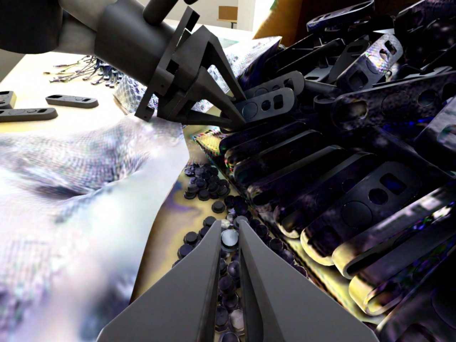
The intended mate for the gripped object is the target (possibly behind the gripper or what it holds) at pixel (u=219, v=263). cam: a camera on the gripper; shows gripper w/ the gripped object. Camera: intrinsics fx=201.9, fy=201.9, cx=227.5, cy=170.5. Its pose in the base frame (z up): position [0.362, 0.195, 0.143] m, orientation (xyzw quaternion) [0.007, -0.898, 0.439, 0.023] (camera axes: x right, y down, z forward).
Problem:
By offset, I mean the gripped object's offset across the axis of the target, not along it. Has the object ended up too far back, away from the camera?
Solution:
No

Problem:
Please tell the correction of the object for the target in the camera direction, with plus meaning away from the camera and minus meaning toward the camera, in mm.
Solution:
+3.1 mm

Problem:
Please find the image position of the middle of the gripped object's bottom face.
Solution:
(229, 241)

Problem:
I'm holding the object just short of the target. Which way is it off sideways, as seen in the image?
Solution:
Right.

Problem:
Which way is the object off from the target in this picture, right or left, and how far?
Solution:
Right, 5.7 mm

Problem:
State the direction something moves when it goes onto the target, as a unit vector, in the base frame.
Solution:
[0.00, 0.00, -1.00]

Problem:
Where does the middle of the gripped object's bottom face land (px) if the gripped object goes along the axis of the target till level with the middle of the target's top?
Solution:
(227, 268)

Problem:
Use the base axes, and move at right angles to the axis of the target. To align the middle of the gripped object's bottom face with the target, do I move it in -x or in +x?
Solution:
+x

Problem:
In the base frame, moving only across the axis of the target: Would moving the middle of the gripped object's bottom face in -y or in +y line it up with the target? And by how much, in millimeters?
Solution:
-y, 3.4 mm

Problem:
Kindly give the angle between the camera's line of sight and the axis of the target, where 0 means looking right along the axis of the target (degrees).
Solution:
27 degrees

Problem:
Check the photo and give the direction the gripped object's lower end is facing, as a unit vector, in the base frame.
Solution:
[-0.01, -0.22, -0.98]

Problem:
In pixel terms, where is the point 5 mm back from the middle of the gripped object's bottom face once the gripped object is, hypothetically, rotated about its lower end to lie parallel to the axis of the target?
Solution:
(230, 236)

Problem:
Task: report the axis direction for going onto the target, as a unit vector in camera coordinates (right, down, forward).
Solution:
[-0.05, 0.79, 0.61]

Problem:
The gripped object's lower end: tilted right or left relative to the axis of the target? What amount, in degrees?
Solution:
0 degrees

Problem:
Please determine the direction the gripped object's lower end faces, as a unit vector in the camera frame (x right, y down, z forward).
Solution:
[-0.03, 0.63, 0.77]

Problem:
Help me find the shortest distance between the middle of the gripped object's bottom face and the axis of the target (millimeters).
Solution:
6.5 mm
